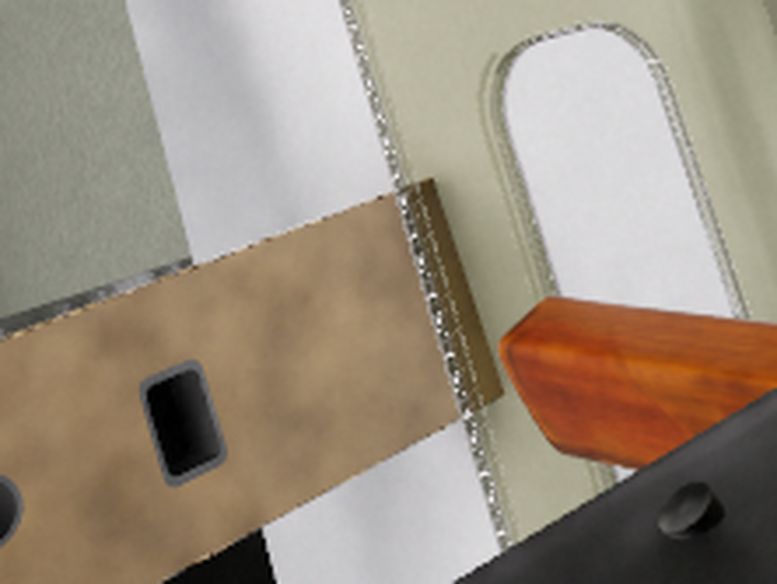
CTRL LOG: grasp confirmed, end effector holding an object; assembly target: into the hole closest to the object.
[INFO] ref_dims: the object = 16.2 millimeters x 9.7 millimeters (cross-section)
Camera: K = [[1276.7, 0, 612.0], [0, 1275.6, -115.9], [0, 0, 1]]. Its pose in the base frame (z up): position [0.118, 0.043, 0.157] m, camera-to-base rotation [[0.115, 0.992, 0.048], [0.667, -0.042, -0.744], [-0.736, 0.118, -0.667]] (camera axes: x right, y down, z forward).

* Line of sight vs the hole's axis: 20 degrees
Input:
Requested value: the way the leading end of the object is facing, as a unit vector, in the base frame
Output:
[0.17, -0.98, -0.07]
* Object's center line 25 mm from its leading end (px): (685, 396)
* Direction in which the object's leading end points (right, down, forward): [-0.59, 0.21, 0.78]
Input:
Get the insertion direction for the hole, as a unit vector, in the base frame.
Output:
[0.31, -0.95, 0.00]
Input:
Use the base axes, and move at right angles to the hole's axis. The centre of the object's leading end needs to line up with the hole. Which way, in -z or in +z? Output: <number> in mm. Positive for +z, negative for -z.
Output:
-2
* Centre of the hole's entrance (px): (183, 421)
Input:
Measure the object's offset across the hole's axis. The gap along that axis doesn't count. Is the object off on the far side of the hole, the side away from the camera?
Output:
No
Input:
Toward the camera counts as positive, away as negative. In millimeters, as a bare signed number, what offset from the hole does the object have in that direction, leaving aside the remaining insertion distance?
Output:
2
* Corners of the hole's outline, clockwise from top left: (143, 388), (196, 365), (223, 454), (170, 480)
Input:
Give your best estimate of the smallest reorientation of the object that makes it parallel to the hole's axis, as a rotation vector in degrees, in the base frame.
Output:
[-4, -1, 8]
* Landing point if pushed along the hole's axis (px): (173, 418)
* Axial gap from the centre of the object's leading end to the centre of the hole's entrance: 125 mm
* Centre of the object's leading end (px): (549, 372)
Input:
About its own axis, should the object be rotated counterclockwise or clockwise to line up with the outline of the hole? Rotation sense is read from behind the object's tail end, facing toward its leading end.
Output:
Clockwise
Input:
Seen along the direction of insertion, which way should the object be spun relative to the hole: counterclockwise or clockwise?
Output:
It should be spun clockwise.
